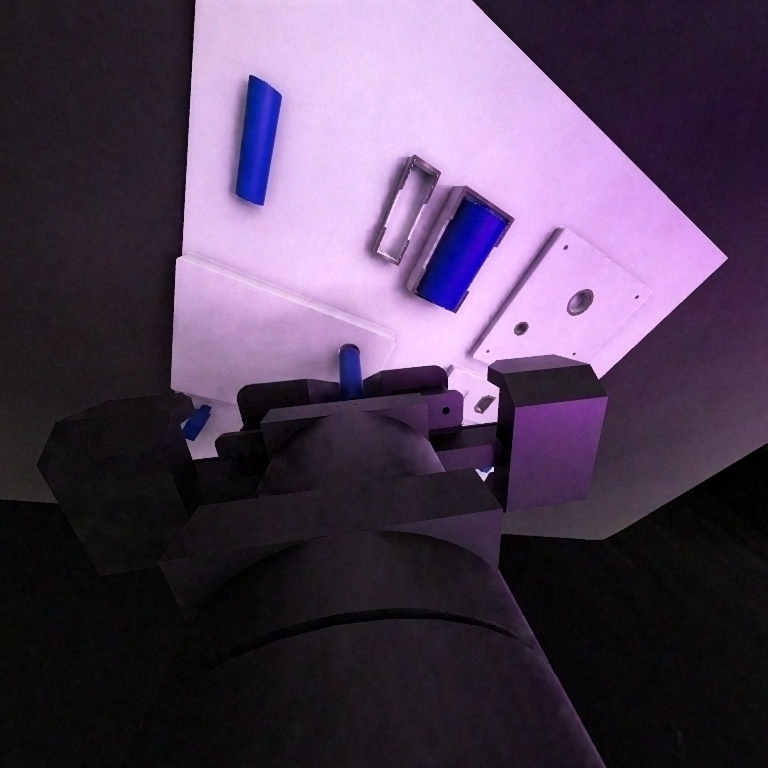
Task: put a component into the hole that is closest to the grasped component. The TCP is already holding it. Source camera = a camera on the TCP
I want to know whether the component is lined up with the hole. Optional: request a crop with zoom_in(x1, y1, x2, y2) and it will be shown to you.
zoom_in(300, 330, 400, 430)
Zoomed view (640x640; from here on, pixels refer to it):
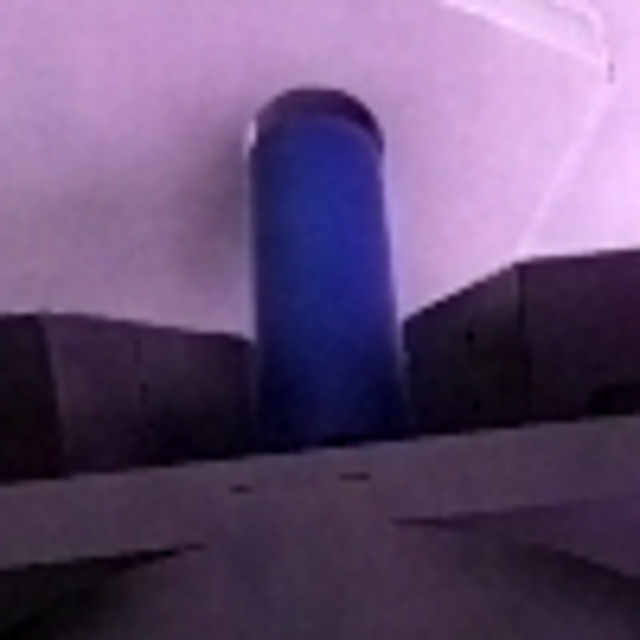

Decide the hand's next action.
Swing the component's tail end 12 degrees closer to the camera, pivoting on its leading end. Shift the component 2.5 mm farther from the camera. Then slide it straight in.

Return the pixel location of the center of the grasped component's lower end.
(314, 162)

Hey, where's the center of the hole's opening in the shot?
(314, 148)

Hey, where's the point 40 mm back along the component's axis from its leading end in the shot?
(333, 418)

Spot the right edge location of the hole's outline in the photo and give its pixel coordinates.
(383, 146)

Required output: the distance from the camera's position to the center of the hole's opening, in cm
21.3 cm

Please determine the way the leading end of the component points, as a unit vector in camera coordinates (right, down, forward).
[-0.14, -0.74, 0.66]

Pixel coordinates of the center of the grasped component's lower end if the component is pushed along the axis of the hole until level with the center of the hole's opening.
(312, 131)

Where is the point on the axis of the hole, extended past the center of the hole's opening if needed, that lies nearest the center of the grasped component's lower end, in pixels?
(316, 180)
